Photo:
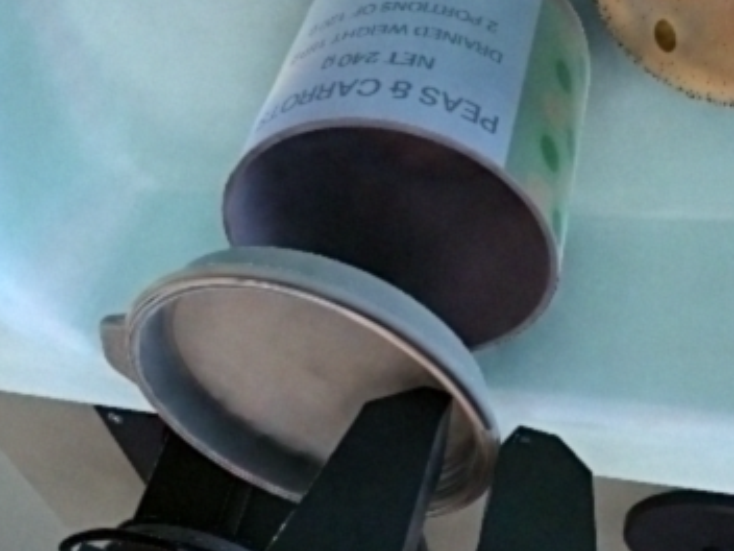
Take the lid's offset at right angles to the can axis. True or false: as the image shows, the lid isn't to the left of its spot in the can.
False
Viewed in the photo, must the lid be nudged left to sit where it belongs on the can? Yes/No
No
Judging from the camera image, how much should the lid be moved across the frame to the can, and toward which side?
4.4 mm toward the right
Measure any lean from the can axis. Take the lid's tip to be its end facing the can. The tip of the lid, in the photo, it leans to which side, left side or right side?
right
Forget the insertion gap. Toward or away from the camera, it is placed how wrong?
Too far away from the camera
